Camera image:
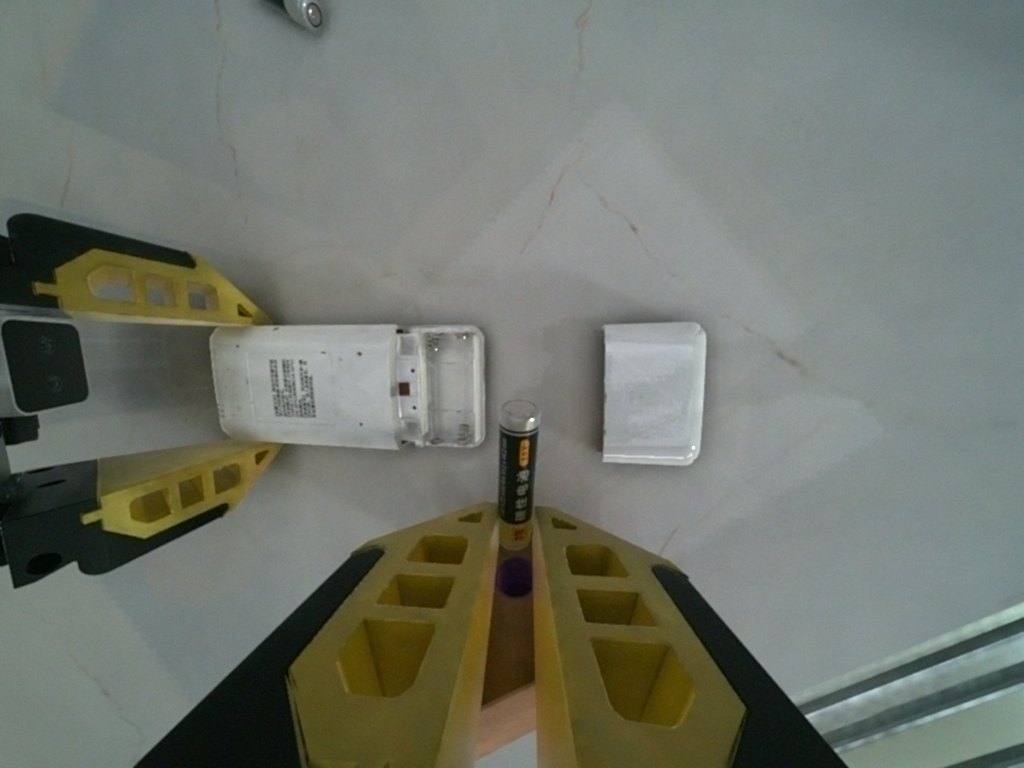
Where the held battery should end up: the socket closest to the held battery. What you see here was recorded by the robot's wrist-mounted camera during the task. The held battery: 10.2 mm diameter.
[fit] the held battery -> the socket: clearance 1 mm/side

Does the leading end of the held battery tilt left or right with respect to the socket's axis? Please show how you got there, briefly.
Leading end at [513, 538]
30 mm back along its center line: [517, 456]
If it were straight, that would be at [504, 462]
The difference has a component of 13.7 px right
At about 3.89 px/mm, that's 13.7 / 3.89 = 3.5 mm
Its tail end leans asin(3.5 / 30) = 7° that way, so its leading end points left
=> left

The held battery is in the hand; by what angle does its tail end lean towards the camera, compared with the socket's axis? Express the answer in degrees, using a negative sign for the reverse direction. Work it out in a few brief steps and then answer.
Leading end at [513, 538]
30 mm back along its center line: [517, 456]
If it were straight, that would be at [504, 462]
The difference has a component of 4.9 px away from the camera
At about 2.66 px/mm, that's 4.9 / 2.66 = 1.8 mm
Its tail end leans asin(1.8 / 30) = 3° that way, so its leading end points towards the camera
=> -3

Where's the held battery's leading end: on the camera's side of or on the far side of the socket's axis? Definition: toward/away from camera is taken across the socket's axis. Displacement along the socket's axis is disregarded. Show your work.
Leading end at [513, 538], socket at [516, 576]
Gap along the axis ≈ 16.3 mm
Pushed straight in, it lands at [517, 571]
Its miss has a component of 5.1 px away from the camera
Scale that way ≈ 3.15 px/mm
Offset = 5.1 / 3.15 = 1.6 mm
=> far side
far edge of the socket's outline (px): [513, 558]
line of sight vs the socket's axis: 30 degrees
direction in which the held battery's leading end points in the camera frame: [-0.03, 0.92, 0.40]
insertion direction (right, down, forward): [0.08, 0.88, 0.46]
